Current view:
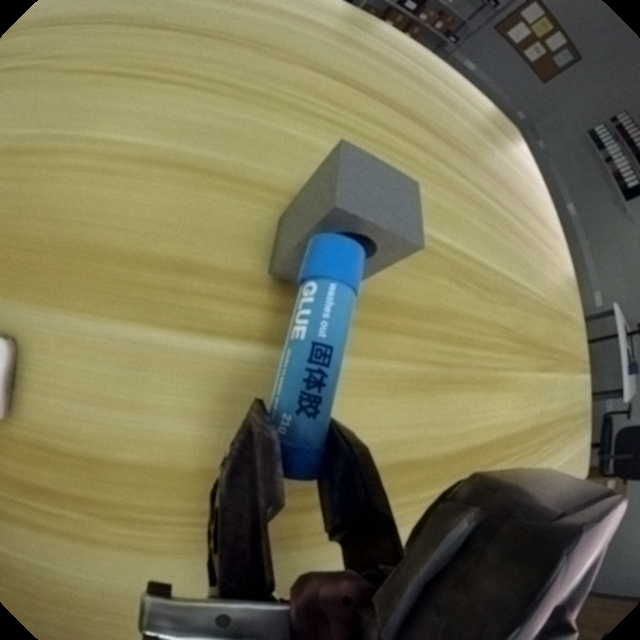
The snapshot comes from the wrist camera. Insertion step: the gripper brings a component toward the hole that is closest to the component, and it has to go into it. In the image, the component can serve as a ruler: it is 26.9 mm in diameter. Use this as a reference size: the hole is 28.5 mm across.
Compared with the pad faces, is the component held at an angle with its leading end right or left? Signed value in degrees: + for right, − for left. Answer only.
-1
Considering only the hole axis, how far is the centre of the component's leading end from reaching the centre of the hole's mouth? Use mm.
10.6 mm
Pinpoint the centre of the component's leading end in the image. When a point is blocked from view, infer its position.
(337, 249)
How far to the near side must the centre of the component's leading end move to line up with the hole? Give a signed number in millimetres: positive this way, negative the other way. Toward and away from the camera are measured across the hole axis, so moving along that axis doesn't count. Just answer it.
-14.2
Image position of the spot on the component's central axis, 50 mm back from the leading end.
(312, 355)
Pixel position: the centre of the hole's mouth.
(349, 247)
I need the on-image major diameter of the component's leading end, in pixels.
58 px
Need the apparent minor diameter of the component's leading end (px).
29 px
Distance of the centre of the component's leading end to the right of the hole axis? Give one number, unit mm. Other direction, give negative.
-6.1
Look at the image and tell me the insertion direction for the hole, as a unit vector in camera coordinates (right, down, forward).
[0.10, -0.95, 0.29]
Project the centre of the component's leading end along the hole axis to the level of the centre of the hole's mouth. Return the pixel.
(338, 231)
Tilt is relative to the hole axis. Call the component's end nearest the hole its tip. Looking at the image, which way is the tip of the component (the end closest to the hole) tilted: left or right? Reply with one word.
right
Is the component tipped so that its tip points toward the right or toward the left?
Its tip points toward the right.
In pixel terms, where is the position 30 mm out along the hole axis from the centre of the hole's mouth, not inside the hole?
(345, 301)
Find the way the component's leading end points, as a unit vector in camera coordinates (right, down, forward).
[0.22, -0.93, 0.29]
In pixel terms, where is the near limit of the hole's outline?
(351, 232)
